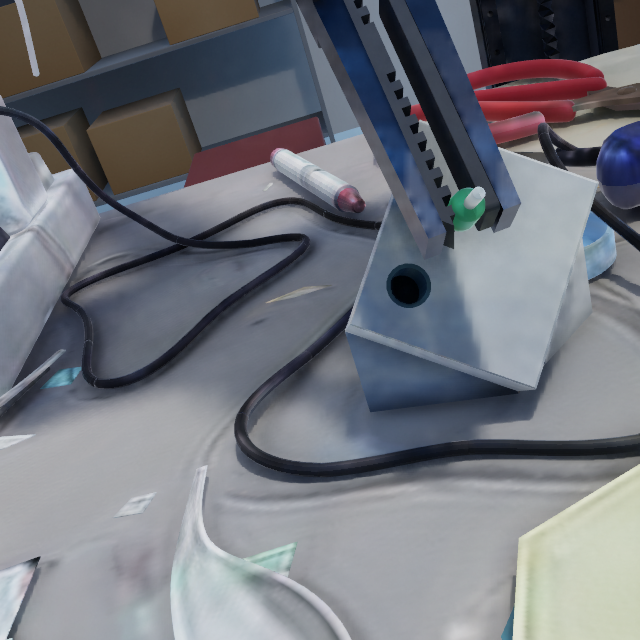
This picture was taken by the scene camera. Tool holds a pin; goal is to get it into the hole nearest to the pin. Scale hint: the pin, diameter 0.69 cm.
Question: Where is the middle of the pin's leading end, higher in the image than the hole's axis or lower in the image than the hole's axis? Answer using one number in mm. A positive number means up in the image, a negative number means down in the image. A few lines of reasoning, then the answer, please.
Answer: Leading end at [459, 215], hole at [408, 285]
Gap along the axis ≈ 26.0 mm
Pushed straight in, it lands at [433, 243]
Its miss has a component of 42.1 px up in the image
Scale that way ≈ 4.29 px/mm
Offset = 42.1 / 4.29 = 9.8 mm
=> 9.8
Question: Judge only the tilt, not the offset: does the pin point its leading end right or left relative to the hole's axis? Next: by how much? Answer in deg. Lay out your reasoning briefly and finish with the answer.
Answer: Leading end at [459, 215]
10 mm back along its center line: [470, 202]
If it were straight, that would be at [471, 201]
The difference has a component of 0.9 px left
At about 5.37 px/mm, that's 0.9 / 5.37 = 0.2 mm
Its tail end leans asin(0.2 / 10) = 1° that way, so its leading end points right
=> right, 1 degree
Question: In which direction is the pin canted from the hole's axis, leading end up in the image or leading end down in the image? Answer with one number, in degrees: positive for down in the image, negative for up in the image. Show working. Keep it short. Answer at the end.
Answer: Leading end at [459, 215]
10 mm back along its center line: [470, 202]
If it were straight, that would be at [471, 201]
The difference has a component of 1.1 px down in the image
At about 5.29 px/mm, that's 1.1 / 5.29 = 0.2 mm
Its tail end leans asin(0.2 / 10) = 1° that way, so its leading end points up in the image
=> -1
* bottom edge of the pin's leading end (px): [459, 232]
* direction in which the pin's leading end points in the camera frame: [-0.03, 0.10, 0.99]
